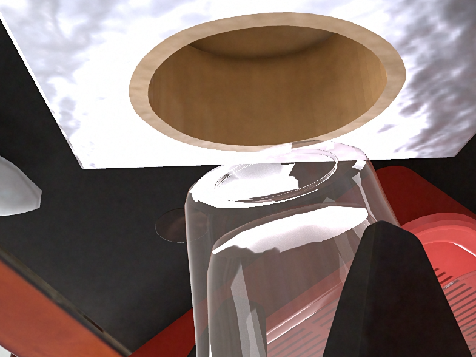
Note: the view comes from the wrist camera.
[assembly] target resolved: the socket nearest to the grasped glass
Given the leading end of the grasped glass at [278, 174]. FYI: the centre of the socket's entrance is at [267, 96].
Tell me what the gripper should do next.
Tilt the grasped glass's back end 8° to the left, pivoting on its leading end. Move the grasped glass 13 mm toward the viewer. Then push it straight in.

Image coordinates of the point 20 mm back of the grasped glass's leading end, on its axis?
[297, 254]

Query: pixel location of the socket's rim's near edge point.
[261, 25]

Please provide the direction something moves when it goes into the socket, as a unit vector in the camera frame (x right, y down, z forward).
[-0.07, -0.89, 0.45]

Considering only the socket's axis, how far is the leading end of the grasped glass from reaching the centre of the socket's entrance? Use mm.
14 mm

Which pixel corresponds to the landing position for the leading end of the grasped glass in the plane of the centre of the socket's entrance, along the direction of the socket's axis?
[274, 121]
